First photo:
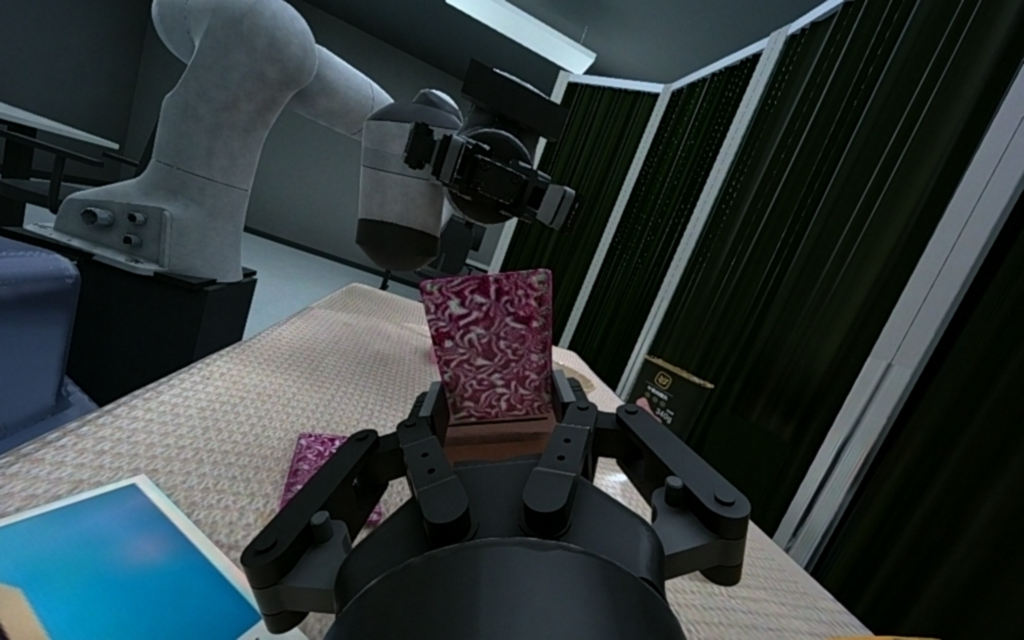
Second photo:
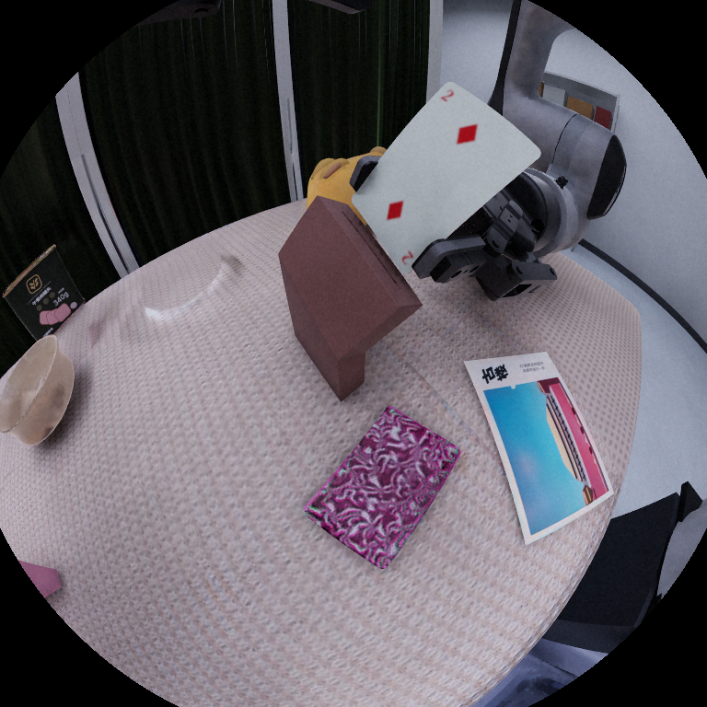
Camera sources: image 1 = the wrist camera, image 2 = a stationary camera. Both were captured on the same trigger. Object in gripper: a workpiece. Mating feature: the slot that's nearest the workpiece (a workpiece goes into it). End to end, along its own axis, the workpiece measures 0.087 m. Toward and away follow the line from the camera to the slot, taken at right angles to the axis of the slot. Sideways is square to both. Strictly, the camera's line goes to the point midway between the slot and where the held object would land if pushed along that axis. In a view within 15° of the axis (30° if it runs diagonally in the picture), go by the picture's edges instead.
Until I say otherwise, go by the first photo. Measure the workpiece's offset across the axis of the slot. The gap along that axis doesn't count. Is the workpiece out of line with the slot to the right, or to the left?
right

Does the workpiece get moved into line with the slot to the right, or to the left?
left

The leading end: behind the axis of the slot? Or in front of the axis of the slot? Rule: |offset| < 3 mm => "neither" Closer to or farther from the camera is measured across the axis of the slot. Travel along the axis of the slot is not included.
neither

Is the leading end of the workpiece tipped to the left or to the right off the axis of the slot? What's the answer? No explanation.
Right

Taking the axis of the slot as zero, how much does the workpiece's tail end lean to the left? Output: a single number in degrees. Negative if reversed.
2

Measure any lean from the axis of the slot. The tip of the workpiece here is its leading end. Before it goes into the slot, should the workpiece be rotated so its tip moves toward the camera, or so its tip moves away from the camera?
It should be rotated so its tip moves away from the camera.

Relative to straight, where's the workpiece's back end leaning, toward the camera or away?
It's leaning away from the camera.

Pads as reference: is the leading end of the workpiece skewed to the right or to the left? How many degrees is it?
0°
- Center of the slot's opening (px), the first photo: (497, 422)
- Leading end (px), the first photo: (502, 417)
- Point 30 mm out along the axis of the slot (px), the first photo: (494, 388)
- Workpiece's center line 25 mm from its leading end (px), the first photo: (498, 383)
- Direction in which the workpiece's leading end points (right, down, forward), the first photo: [0.07, 0.84, 0.53]
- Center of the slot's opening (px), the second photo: (368, 246)
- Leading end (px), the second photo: (375, 234)
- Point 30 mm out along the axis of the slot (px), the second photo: (407, 205)
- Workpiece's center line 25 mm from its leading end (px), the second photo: (405, 200)
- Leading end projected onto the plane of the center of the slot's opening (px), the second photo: (367, 242)
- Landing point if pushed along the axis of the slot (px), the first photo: (502, 424)

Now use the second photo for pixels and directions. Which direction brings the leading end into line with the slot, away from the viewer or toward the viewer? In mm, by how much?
2.9 mm toward

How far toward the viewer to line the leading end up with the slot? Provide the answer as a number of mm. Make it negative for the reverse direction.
2.9

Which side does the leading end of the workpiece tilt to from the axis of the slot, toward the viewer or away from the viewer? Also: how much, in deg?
8° away
